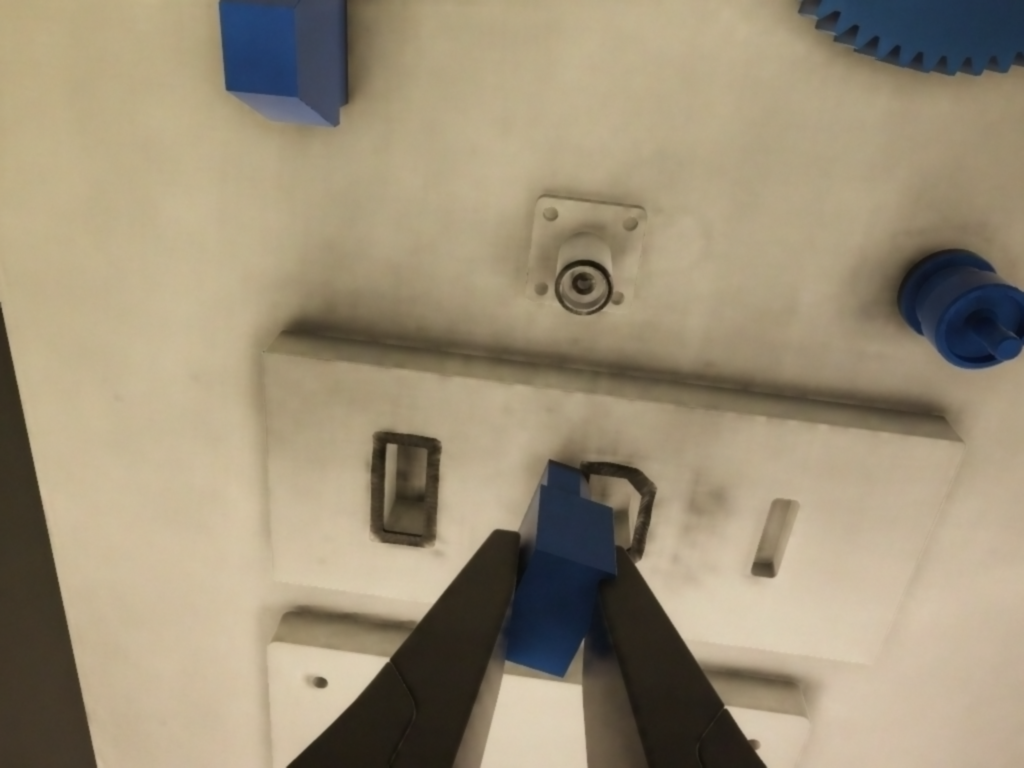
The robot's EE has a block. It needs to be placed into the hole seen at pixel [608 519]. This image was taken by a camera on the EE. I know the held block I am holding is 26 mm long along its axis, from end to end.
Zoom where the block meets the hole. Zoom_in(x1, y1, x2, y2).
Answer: zoom_in(370, 380, 710, 720)
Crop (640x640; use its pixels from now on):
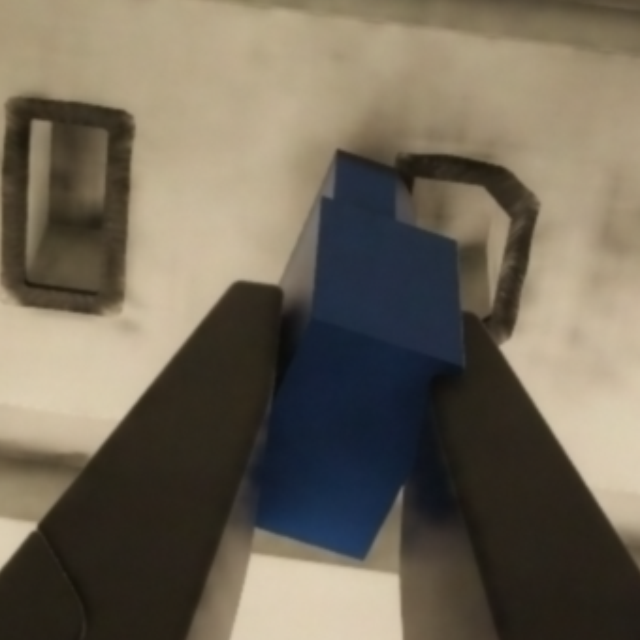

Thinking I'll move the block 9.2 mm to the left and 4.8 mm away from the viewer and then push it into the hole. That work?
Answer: Not yet. That move goes the wrong way. Shift the block 9.2 mm to the right and 4.8 mm away from the viewer. Then guide it straight in.
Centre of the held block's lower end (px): [349, 239]
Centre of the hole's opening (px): [449, 262]
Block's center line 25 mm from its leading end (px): [339, 431]
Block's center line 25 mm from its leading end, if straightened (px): [336, 432]
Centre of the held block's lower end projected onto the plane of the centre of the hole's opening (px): [350, 217]
